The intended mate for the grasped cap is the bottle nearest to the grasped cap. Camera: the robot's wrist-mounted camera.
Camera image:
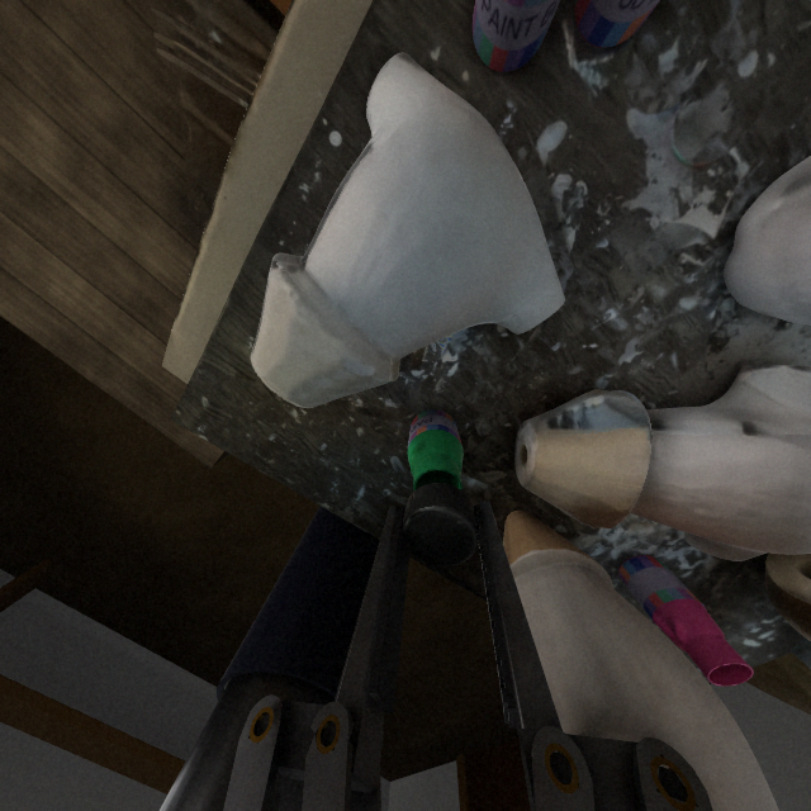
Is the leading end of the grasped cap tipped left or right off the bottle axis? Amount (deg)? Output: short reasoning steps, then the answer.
Leading end at (440, 511)
10 mm back along its center line: (439, 526)
If it were straight, that would be at (441, 526)
The difference has a component of 1.9 px left
At about 2.1 px/mm, that's 1.9 / 2.1 = 0.9 mm
Its rear end leans asin(0.9 / 10) = 5° that way, so its leading end points right
Final answer: 5 deg right
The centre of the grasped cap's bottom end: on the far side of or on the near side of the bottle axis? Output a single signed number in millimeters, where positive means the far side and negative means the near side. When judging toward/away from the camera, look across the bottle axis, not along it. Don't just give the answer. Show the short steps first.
Leading end at (440, 511), bottle at (437, 489)
Gap along the axis ≈ 14.8 mm
Pushed straight on, it lands at (438, 492)
Its miss has a component of 3.2 px to the far side
Scale that way ≈ 1.45 px/mm
Offset = 3.2 / 1.45 = 2.2 mm
Final answer: +2.2
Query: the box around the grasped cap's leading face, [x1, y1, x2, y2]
[406, 482, 475, 538]
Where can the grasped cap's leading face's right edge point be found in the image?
(475, 512)
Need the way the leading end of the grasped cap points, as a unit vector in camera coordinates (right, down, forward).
[0.17, -0.32, 0.93]
